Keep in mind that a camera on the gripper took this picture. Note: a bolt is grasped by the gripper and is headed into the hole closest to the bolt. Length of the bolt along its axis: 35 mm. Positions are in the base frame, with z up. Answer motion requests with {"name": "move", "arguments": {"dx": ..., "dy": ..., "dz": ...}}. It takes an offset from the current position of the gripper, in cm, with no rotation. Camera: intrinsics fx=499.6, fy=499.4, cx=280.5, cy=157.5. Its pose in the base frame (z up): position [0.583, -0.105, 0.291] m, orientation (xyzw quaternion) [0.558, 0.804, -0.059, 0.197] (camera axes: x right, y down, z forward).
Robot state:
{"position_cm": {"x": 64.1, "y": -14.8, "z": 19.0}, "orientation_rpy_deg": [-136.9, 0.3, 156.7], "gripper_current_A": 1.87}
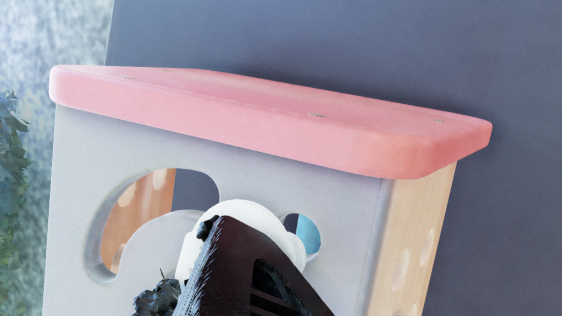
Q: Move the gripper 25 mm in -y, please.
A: {"name": "move", "arguments": {"dx": 0.0, "dy": -2.5, "dz": 0.0}}

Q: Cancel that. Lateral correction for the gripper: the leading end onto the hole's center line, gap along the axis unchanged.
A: {"name": "move", "arguments": {"dx": -0.3, "dy": -0.1, "dz": 0.0}}
